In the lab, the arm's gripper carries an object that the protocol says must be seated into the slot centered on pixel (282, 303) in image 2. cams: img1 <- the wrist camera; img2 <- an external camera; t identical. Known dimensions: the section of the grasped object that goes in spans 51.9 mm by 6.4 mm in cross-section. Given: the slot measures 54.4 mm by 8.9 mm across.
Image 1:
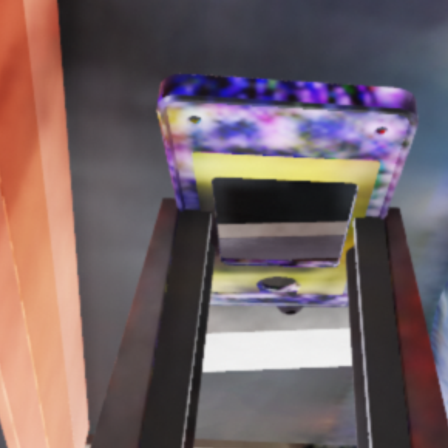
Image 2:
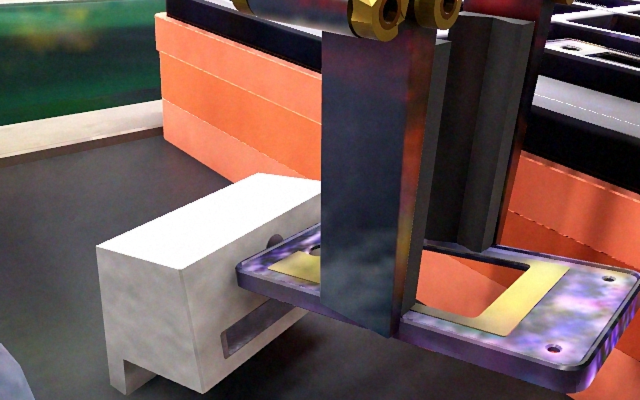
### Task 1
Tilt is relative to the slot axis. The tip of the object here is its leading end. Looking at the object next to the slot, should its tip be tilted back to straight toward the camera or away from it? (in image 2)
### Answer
Its tip should be tilted back toward the camera.

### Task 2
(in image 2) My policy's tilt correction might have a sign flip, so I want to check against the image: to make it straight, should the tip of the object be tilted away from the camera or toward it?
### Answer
The tip should be tilted toward the camera.

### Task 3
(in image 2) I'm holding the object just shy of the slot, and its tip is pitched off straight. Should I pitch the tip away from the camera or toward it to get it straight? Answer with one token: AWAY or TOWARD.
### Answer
TOWARD

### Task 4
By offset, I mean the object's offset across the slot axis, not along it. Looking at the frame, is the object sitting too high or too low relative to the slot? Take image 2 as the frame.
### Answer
Too high

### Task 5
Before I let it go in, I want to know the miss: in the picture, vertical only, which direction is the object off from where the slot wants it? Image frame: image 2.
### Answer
Up

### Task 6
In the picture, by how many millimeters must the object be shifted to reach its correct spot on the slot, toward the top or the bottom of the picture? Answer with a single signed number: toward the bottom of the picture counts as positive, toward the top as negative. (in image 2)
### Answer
+19 mm

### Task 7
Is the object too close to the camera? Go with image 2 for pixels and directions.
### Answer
Yes.
